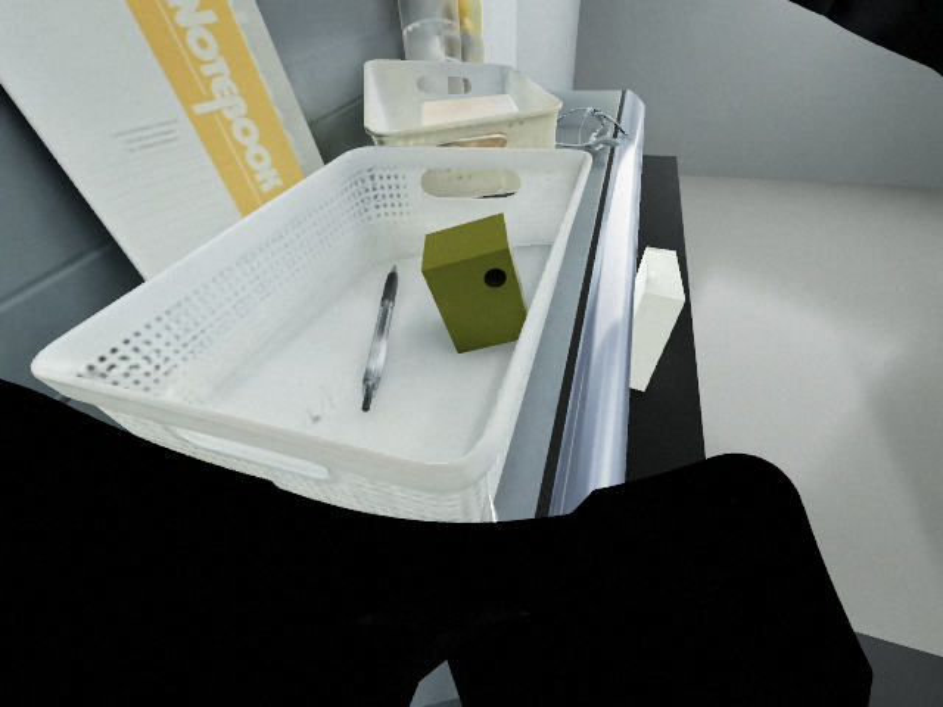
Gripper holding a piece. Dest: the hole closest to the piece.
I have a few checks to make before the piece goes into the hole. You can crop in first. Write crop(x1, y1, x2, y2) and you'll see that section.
crop(290, 230, 700, 640)
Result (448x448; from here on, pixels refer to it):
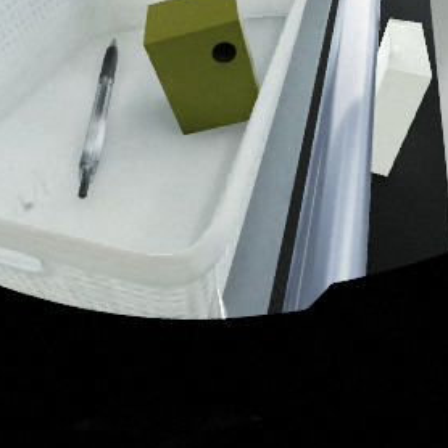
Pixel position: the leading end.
x=216, y=289
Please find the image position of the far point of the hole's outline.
x=224, y=63
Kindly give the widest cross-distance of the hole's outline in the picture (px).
25
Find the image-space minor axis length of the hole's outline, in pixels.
21
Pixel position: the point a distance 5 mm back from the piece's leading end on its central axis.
x=217, y=305
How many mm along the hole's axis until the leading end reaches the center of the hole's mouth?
116.0 mm
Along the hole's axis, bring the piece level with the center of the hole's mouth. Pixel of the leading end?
x=205, y=65
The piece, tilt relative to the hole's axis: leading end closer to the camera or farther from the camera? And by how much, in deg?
Unclear from this view: probably between 22° closer and 9° farther. I'd look again from closer, or from another side.
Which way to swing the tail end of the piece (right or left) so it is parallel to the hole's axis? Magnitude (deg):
Unclear from this view: probably between 24° left and 7° right. I'd look again from closer, or from another side.
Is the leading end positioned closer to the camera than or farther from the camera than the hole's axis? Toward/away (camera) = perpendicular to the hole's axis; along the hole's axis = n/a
farther
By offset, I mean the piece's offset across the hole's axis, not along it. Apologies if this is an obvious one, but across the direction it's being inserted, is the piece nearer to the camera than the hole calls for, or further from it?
further
